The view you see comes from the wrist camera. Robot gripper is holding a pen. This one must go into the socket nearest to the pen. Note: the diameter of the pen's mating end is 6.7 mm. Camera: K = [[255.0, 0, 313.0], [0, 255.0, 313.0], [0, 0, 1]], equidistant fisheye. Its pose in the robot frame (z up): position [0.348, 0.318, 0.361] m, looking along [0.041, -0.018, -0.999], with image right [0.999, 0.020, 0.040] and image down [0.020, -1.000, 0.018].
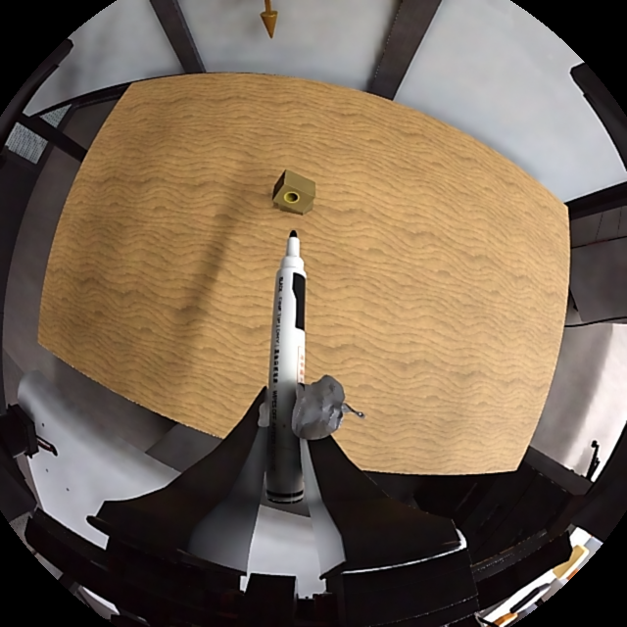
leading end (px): (293, 230)
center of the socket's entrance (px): (291, 197)
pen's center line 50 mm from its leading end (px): (288, 316)
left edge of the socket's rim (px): (285, 197)
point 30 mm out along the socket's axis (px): (288, 235)
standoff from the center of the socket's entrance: 23 mm
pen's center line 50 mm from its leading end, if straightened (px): (289, 316)
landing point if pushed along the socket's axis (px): (295, 202)

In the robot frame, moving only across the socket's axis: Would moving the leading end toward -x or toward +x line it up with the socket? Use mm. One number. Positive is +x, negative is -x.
-2

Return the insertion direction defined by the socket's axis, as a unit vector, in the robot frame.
[0.00, 0.92, -0.39]

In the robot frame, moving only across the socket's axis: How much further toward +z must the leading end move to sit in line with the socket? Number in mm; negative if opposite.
3

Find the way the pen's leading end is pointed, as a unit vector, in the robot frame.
[0.01, 0.92, -0.39]

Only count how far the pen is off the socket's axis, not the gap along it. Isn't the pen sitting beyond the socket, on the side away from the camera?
Yes

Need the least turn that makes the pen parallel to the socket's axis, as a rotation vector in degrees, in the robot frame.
[0, 0, 0]

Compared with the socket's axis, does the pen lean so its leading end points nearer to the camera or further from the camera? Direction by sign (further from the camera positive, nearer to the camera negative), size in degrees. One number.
-0.4

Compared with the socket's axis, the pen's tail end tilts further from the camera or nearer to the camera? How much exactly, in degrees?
further, 0.4 degrees
